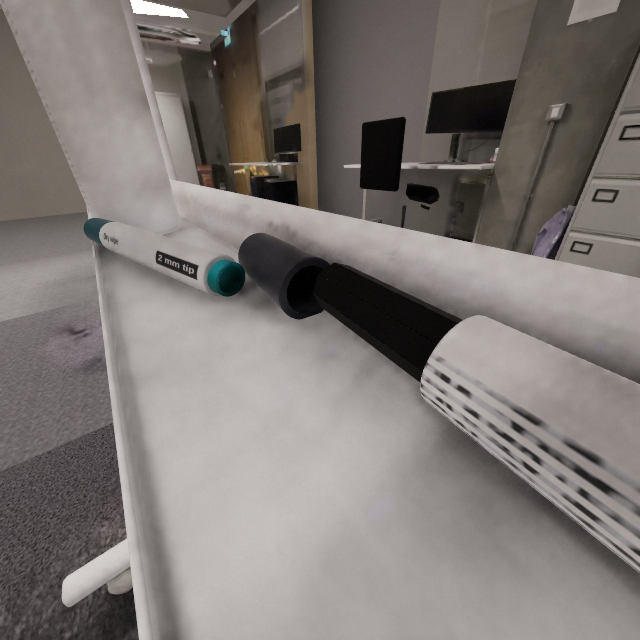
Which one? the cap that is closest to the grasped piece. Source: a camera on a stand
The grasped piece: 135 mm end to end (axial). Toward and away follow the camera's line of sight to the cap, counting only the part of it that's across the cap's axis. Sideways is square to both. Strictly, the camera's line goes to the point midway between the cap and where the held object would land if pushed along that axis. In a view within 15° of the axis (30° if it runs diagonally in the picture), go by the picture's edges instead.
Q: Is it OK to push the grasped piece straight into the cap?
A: Not yet. Shift the grasped piece 0.005 m down in the image. Then slide it straight in.
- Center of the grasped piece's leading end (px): x=334, y=286
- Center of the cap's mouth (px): x=308, y=289
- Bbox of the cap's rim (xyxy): [286, 265, 330, 312]
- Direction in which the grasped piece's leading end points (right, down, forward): [-0.51, -0.43, 0.74]
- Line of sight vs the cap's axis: 37 deg
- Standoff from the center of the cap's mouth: 0.008 m
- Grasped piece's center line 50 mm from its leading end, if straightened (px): x=527, y=402
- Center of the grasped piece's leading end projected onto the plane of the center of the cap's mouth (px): x=318, y=276
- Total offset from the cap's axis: 0.005 m
